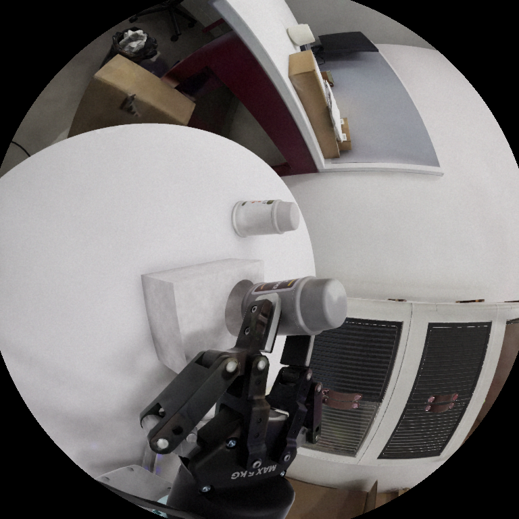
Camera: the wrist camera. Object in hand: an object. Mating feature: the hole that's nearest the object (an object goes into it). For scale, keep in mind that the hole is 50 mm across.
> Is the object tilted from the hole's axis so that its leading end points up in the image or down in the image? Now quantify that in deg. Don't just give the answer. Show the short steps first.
Leading end at x=263, y=309
50 mm back along its center line: x=314, y=307
If it were straight, that would be at x=324, y=319
The difference has a component of 10.0 px up in the image
At about 1.46 px/mm, that's 10.0 / 1.46 = 6.8 mm
Its tail end leans asin(6.8 / 50) = 8° that way, so its leading end points down in the image
Final answer: Down, 8°
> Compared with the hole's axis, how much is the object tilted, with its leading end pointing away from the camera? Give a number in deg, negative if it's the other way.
25
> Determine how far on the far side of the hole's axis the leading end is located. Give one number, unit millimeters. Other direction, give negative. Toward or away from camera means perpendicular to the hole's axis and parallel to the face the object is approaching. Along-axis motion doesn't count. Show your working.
Leading end at x=263, y=309, hole at x=243, y=308
Gap along the axis ≈ 17.5 mm
Pushed straight in, it lands at x=245, y=306
Its miss has a component of 1.3 px away from the camera
Scale that way ≈ 0.61 px/mm
Offset = 1.3 / 0.61 = 2.1 mm
Final answer: 2.1
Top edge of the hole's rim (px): x=249, y=280
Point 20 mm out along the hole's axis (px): x=264, y=312
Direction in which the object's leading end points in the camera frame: [-0.63, 0.22, 0.74]
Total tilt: 26°
